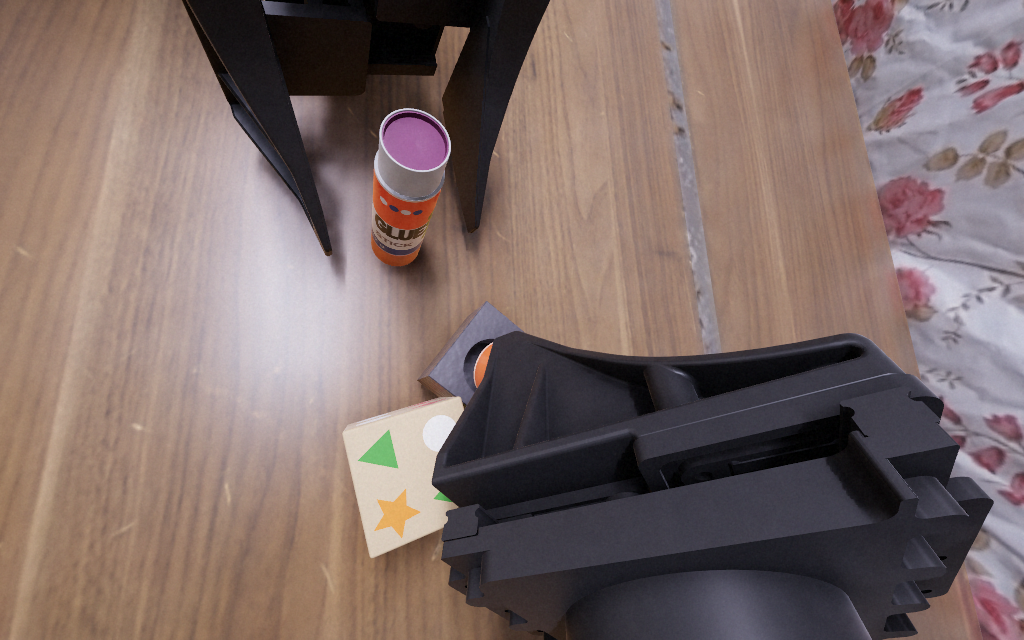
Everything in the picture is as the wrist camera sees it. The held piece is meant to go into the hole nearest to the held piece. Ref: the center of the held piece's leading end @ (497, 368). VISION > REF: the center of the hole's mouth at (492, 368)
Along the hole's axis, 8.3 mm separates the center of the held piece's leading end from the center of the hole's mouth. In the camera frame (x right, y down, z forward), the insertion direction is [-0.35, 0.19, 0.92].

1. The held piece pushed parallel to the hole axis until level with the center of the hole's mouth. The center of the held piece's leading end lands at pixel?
(492, 370)

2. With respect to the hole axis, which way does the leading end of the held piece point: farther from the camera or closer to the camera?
closer

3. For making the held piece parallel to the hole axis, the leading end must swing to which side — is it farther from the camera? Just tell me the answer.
yes

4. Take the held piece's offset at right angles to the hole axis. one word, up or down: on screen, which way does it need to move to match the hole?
up

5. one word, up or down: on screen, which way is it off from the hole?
down

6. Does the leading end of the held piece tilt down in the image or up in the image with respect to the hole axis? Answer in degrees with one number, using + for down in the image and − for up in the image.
-24

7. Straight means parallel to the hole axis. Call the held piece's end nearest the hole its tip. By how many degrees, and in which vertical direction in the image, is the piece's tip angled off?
24° up
